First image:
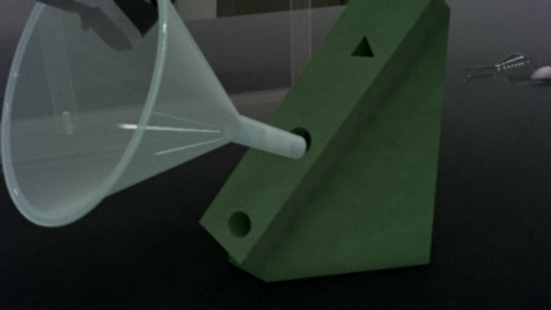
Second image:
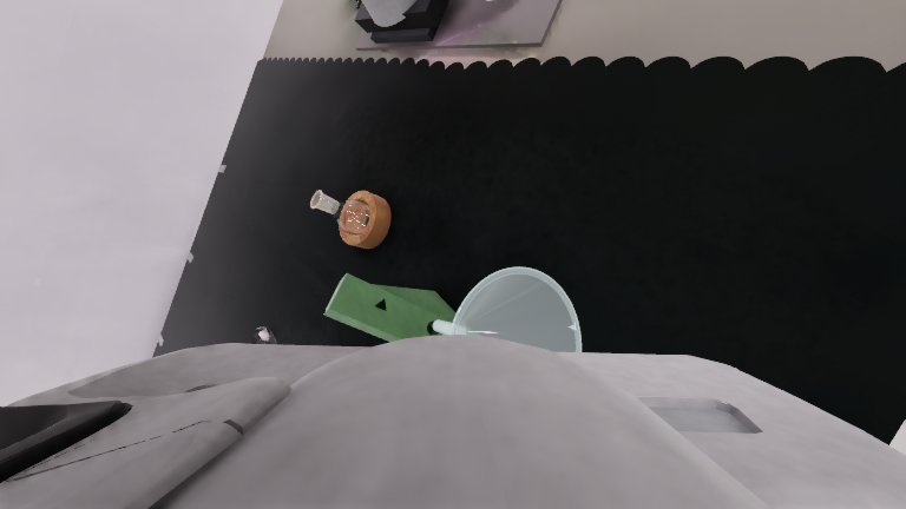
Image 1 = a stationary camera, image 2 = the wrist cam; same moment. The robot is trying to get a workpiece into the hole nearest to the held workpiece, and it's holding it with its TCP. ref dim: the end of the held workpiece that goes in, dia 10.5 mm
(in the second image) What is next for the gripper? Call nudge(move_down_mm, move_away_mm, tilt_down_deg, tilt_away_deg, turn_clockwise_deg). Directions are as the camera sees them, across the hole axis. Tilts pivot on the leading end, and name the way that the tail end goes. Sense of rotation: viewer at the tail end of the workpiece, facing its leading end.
nudge(1.1, -3.2, -14, 7, 0)
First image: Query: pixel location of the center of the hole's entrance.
(298, 141)
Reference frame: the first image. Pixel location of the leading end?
(297, 147)
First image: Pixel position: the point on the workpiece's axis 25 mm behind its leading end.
(258, 135)
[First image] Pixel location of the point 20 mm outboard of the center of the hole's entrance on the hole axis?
(277, 136)
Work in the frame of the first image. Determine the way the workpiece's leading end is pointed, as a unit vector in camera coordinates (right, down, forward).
[0.66, 0.19, 0.73]
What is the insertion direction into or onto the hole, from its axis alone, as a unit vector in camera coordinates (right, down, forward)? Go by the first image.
[0.47, 0.06, 0.88]
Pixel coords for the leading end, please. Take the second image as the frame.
(438, 325)
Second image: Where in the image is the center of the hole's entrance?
(433, 328)
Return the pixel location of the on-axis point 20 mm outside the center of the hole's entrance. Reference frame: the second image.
(444, 325)
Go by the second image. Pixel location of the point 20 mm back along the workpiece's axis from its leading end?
(448, 328)
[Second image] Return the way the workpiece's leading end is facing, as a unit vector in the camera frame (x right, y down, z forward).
[-0.46, 0.08, 0.88]
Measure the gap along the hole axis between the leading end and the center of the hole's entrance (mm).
3.2
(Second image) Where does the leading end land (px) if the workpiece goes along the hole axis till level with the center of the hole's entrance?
(436, 326)
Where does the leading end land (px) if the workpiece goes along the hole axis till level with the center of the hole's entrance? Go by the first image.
(300, 148)
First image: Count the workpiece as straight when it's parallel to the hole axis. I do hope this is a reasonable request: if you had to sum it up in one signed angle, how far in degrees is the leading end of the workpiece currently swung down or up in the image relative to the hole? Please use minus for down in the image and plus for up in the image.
-5°
